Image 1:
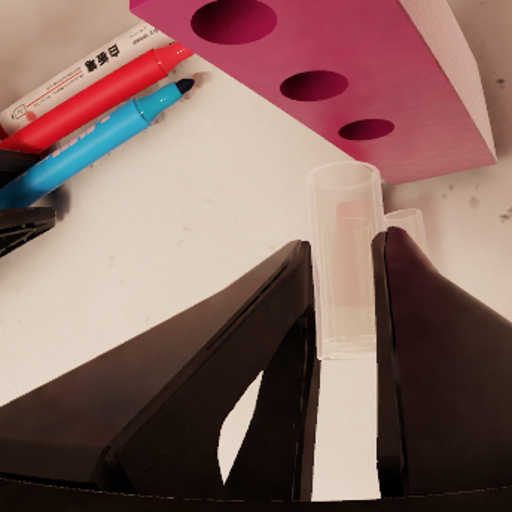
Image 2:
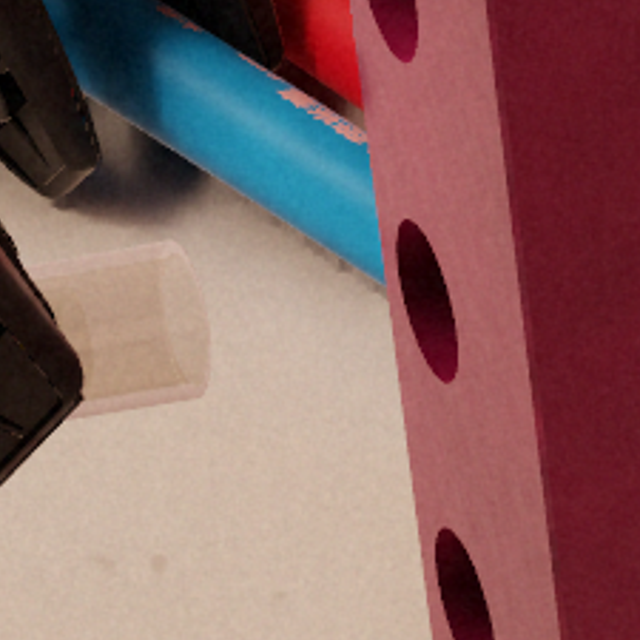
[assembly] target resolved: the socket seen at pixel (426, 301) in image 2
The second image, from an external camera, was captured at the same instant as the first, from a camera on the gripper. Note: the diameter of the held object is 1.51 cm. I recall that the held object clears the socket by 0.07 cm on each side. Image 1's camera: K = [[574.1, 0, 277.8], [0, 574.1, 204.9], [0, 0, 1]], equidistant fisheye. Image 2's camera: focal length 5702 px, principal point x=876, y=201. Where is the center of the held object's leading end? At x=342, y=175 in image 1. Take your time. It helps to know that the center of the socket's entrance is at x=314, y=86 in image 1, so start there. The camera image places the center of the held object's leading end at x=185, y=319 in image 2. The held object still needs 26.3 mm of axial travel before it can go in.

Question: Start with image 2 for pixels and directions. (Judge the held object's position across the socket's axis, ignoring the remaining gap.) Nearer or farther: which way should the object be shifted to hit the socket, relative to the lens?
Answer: Farther
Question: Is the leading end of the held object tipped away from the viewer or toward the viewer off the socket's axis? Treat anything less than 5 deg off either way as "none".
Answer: none
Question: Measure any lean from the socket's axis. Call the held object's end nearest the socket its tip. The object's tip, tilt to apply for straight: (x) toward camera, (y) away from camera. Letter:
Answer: x
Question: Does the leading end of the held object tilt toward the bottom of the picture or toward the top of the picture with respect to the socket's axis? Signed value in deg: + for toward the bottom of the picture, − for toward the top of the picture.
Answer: 4
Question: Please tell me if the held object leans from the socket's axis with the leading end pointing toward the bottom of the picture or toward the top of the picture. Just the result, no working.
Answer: down
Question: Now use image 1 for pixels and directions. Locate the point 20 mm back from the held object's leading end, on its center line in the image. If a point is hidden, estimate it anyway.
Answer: x=350, y=271
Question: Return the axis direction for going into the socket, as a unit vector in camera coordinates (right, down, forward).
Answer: [-0.07, -0.96, 0.25]
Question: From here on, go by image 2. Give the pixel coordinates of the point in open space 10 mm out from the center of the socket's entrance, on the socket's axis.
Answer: x=330, y=327
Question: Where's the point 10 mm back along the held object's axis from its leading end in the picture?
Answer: x=83, y=337
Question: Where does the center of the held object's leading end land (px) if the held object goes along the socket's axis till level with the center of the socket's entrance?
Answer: x=446, y=250
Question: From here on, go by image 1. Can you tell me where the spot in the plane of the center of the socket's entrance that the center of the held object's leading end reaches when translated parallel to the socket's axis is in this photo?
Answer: x=329, y=62
